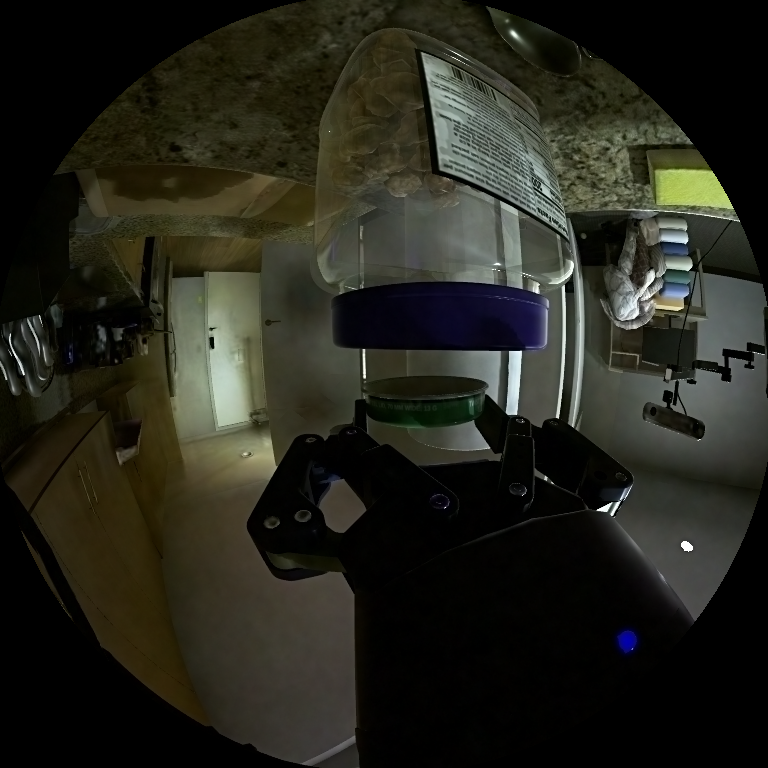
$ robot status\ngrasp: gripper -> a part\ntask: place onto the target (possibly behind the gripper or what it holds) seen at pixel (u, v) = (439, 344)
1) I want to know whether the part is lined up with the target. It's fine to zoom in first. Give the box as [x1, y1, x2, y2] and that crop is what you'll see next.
[230, 180, 680, 630]
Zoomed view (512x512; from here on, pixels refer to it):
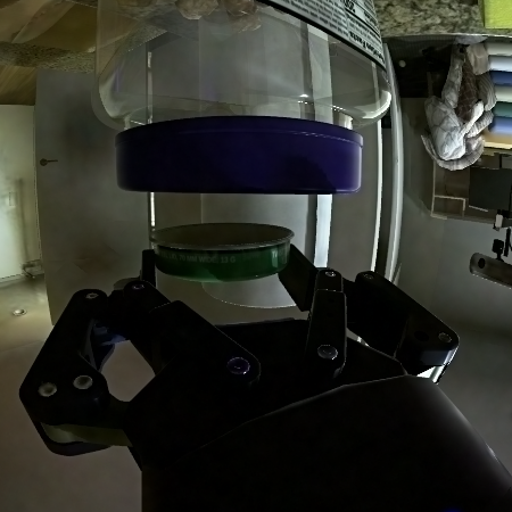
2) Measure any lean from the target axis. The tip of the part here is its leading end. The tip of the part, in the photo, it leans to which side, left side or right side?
left
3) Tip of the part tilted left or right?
Left
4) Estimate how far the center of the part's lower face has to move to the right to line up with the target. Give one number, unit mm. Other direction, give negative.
+8.6
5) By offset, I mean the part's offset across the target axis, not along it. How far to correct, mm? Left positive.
-8.6 mm
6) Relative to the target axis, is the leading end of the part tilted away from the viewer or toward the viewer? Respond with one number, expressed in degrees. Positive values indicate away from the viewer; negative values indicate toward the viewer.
+1
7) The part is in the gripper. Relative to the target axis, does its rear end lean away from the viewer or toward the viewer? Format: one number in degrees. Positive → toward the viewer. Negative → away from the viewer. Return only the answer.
+1
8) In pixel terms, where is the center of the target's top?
x=238, y=187
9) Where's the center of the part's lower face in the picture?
x=221, y=231
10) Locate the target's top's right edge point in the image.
x=349, y=190
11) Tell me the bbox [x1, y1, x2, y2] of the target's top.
[119, 184, 358, 195]
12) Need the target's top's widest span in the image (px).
239 px
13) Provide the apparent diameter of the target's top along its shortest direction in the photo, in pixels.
10 px
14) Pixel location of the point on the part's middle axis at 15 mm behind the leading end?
x=221, y=259
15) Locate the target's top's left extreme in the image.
x=125, y=188
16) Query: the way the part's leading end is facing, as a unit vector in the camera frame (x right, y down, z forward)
[-0.04, -0.99, -0.15]
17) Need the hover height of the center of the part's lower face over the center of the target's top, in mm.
22.9 mm
